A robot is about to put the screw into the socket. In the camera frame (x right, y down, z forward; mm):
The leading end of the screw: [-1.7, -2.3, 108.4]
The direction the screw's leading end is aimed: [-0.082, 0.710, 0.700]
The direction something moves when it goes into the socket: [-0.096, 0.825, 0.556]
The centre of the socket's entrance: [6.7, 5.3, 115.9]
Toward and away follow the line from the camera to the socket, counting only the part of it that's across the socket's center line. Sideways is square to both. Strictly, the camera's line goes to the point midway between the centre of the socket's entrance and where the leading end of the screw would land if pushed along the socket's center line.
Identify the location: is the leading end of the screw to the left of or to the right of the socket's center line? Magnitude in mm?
left, 9.1 mm

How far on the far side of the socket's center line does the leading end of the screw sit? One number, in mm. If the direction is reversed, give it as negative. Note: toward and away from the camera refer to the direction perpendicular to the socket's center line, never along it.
-2.9

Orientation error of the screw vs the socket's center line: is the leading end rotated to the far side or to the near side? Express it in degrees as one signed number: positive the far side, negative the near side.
+11
